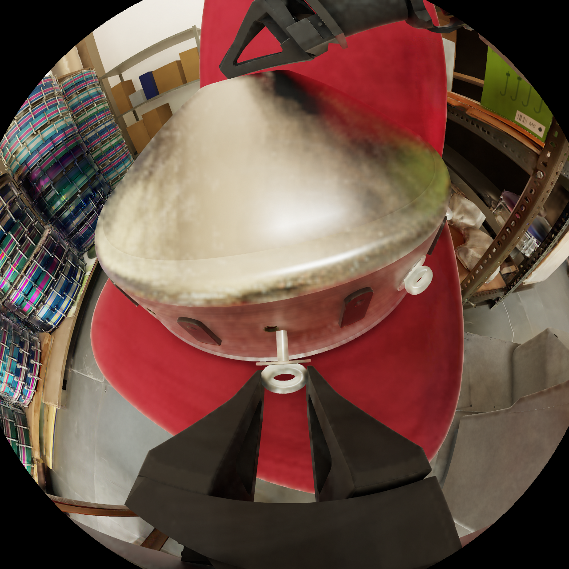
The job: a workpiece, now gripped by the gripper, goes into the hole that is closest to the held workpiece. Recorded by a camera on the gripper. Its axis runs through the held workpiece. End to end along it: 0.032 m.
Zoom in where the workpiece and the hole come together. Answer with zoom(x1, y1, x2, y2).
zoom(230, 290, 330, 390)
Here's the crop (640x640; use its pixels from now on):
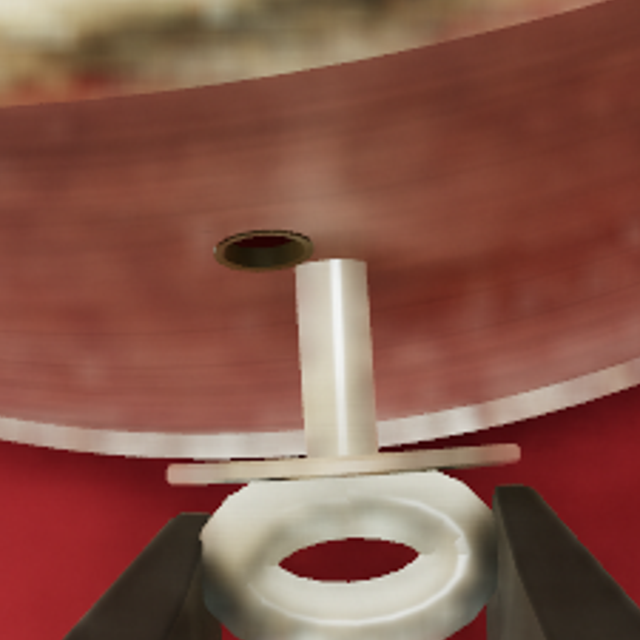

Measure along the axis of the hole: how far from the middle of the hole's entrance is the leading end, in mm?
1.1 mm

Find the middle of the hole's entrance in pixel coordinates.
(264, 253)

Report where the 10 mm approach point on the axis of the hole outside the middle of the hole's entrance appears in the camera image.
(272, 373)

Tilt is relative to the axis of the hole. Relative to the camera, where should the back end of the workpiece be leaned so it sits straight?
Toward the camera

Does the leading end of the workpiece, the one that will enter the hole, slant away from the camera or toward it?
toward

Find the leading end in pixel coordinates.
(330, 265)

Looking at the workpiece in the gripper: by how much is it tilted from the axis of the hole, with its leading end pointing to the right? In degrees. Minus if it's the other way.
+1

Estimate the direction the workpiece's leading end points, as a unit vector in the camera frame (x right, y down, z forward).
[-0.06, -0.94, 0.34]

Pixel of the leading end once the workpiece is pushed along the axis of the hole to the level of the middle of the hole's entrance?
(329, 251)

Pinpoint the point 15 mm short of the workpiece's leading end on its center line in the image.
(342, 454)

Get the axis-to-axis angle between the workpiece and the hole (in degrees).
14
